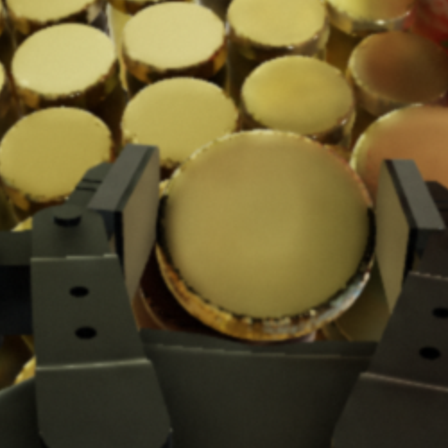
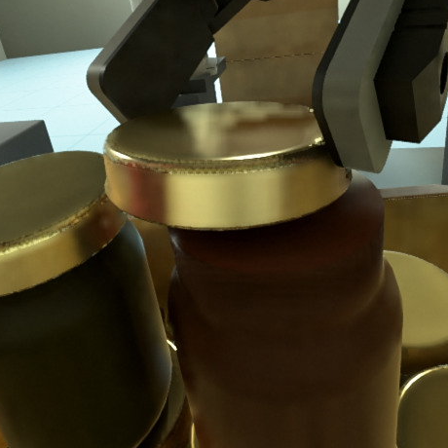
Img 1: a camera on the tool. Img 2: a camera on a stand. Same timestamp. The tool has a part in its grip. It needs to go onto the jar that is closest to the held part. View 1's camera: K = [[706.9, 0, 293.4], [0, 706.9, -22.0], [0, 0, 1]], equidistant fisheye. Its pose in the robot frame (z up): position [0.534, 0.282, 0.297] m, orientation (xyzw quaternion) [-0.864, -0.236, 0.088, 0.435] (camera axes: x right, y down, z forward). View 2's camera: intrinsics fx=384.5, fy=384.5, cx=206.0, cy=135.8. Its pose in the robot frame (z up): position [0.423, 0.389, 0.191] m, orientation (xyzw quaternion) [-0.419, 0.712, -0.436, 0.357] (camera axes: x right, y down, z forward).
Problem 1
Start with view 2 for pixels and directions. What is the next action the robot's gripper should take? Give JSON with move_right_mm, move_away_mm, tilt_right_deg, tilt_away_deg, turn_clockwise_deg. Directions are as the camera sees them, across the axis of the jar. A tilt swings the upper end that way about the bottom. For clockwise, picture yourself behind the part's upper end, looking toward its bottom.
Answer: {"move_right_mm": 8.4, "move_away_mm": -5.5, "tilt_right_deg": -4, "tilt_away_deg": -6, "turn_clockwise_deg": 0}
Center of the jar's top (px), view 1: (223, 247)
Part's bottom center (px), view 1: (265, 238)
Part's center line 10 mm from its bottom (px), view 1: (266, 220)
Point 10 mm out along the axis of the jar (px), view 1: (222, 225)
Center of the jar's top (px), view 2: (269, 198)
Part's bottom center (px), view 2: (226, 171)
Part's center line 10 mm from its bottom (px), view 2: (223, 126)
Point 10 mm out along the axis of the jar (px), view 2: (265, 155)
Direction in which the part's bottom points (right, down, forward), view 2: [0.07, 0.96, 0.27]
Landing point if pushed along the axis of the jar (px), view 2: (228, 189)
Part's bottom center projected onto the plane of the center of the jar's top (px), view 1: (265, 248)
